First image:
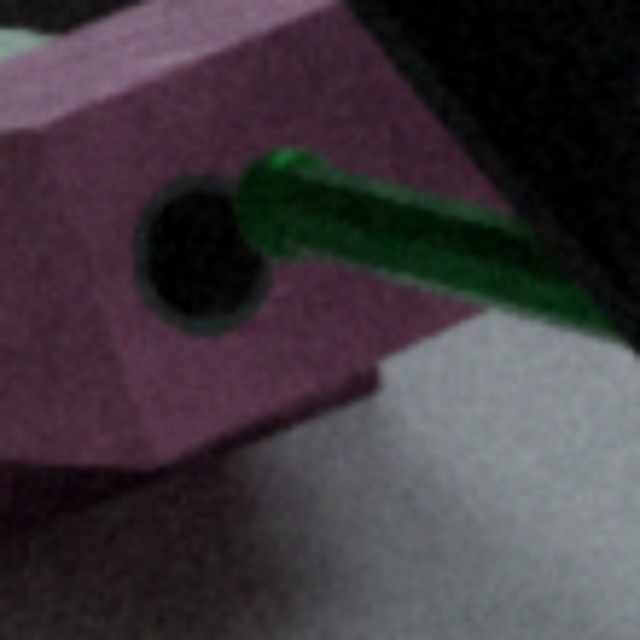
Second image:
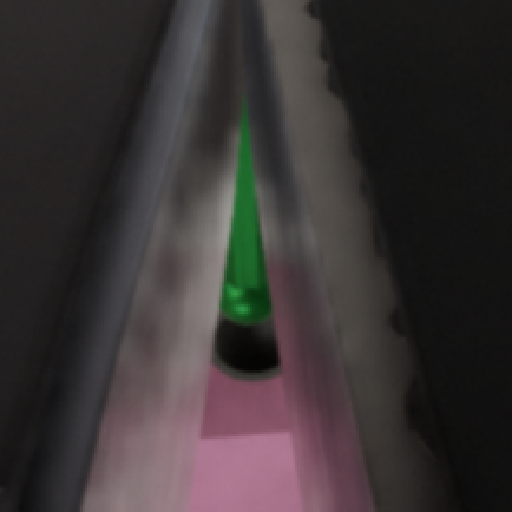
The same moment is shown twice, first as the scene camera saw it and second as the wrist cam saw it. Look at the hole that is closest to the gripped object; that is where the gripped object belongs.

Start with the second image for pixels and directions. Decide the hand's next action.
Swing the gripped object's rear end 10° closer to the camera, pivoting on its leading end. Move the gripped object 3 mm farther from the camera. Then push it straight in.

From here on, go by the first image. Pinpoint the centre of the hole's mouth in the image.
(204, 255)

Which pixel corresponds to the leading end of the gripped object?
(260, 196)

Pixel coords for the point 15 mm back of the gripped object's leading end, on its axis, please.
(434, 243)

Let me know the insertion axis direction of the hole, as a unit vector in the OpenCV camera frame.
[-0.56, -0.06, 0.83]

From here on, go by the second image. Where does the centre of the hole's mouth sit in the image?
(253, 340)

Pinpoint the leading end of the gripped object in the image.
(248, 315)

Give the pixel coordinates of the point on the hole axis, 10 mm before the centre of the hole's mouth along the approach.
(249, 259)

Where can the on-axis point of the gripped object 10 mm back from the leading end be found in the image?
(245, 212)

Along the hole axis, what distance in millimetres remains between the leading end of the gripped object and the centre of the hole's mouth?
7 mm

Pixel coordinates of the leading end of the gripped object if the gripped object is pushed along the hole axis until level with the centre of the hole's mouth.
(251, 368)

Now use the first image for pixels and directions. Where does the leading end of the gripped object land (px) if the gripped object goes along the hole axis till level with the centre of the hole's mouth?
(192, 199)

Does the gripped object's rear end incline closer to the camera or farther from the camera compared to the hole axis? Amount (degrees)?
2° farther

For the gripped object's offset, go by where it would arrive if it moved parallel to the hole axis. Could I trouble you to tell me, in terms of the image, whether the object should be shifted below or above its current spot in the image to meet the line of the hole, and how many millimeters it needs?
Below, 3 mm
